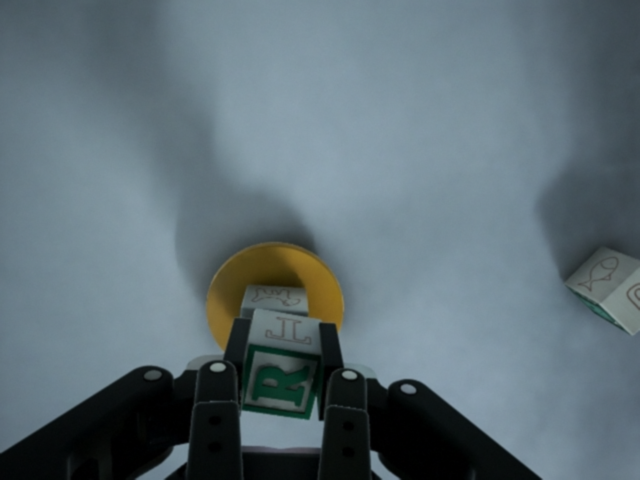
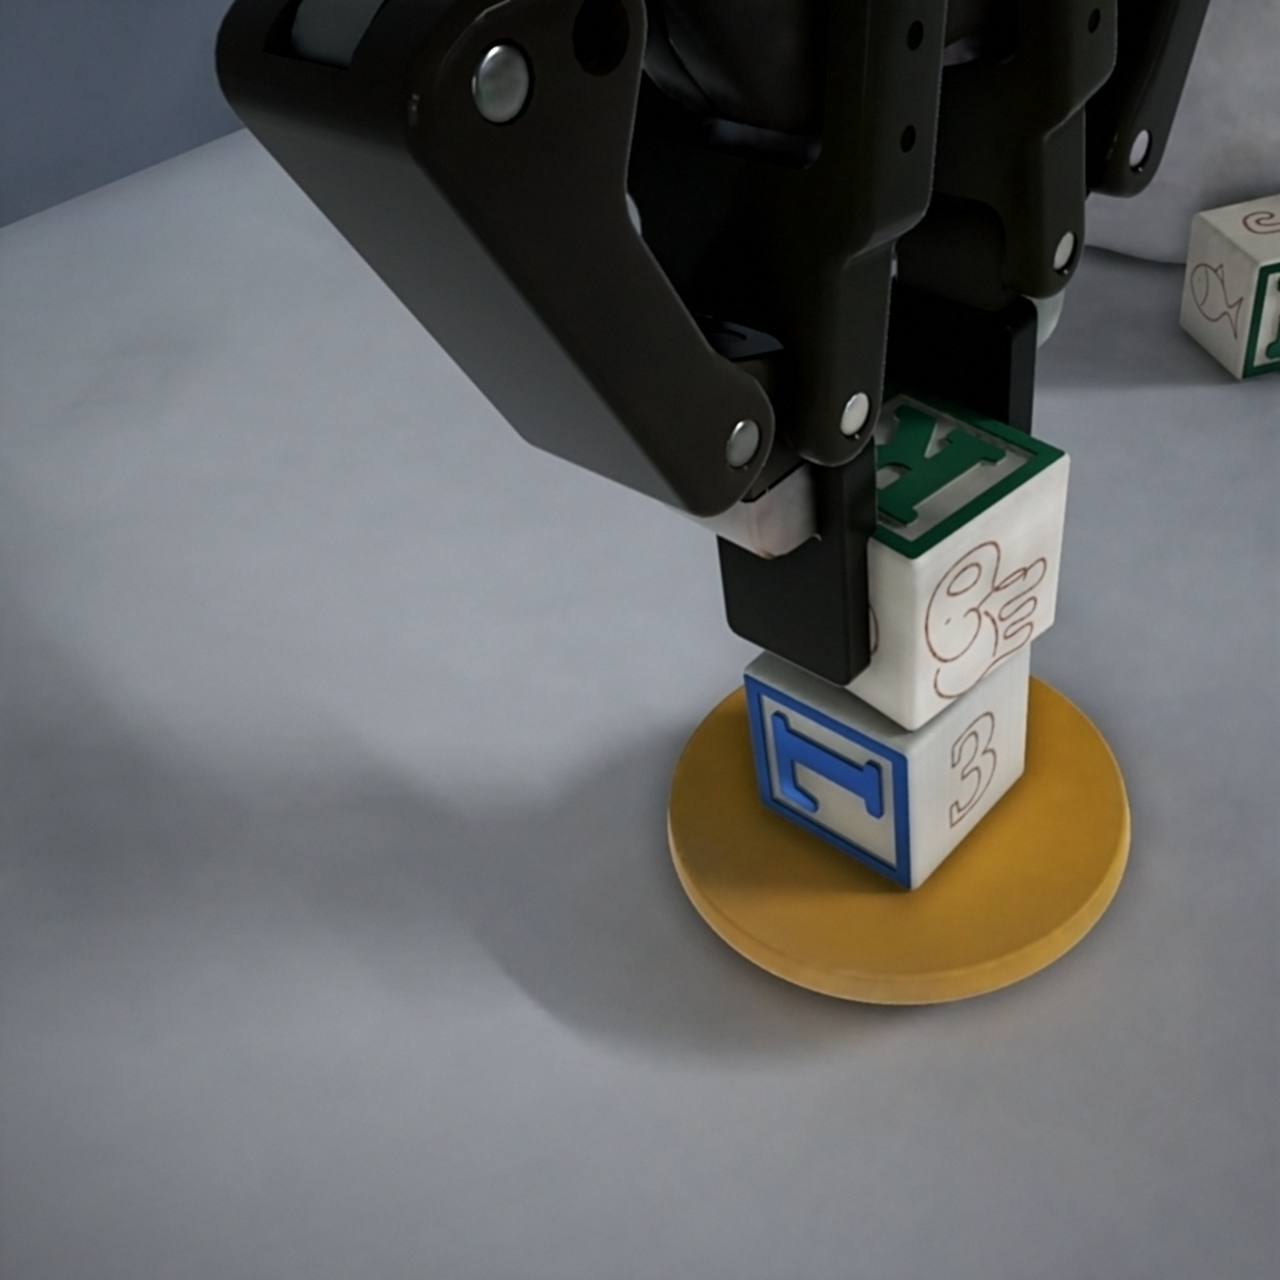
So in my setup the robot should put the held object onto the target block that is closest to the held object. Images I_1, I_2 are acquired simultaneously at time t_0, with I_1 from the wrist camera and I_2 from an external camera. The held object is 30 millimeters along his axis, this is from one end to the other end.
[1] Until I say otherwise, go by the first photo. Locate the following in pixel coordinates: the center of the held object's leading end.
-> [282, 343]
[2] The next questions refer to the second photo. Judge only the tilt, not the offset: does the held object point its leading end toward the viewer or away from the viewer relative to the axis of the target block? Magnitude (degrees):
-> away, 1 degree
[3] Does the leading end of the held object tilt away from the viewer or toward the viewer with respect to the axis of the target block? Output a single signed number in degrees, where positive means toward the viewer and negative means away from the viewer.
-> -1
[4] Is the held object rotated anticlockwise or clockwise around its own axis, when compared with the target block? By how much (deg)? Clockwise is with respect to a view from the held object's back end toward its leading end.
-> clockwise, 7 degrees
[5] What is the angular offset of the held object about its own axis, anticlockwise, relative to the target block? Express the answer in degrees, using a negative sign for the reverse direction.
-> -7
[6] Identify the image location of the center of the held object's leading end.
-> [905, 630]
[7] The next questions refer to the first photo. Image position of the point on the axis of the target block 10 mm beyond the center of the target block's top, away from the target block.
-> [271, 352]
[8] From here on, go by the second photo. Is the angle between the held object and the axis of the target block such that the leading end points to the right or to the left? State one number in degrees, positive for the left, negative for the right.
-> 1
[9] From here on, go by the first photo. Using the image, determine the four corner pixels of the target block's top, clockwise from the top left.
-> [240, 307], [309, 311], [303, 372], [237, 369]
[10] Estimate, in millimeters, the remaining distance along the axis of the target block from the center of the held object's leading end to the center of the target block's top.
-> 0.6 mm
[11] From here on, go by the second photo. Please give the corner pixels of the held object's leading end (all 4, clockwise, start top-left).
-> [759, 634], [899, 538], [1057, 625], [912, 737]
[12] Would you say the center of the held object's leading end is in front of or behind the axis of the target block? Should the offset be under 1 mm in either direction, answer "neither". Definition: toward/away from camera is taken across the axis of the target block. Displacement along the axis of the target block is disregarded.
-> behind
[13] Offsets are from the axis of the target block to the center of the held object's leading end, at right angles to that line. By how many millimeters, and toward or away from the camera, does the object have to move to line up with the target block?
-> 3.3 mm toward the camera.
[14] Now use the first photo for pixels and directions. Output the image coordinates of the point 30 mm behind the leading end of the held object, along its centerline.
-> [280, 383]
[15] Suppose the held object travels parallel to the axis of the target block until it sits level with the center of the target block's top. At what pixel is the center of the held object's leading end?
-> [282, 342]
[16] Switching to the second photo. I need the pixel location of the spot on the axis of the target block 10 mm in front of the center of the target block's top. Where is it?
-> [882, 596]
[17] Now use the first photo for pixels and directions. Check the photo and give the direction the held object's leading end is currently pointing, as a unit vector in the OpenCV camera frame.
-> [-0.06, -0.28, 0.96]
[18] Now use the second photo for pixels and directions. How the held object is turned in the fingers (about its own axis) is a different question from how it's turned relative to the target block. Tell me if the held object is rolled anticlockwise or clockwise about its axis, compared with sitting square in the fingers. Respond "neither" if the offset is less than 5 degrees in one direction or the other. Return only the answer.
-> clockwise
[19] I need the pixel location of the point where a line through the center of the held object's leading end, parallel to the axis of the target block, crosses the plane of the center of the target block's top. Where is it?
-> [905, 633]
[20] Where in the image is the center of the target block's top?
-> [885, 649]
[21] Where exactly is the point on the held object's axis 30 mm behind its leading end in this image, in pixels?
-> [905, 462]
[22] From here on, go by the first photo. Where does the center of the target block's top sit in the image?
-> [272, 341]
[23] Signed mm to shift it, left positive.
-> 4.4 mm
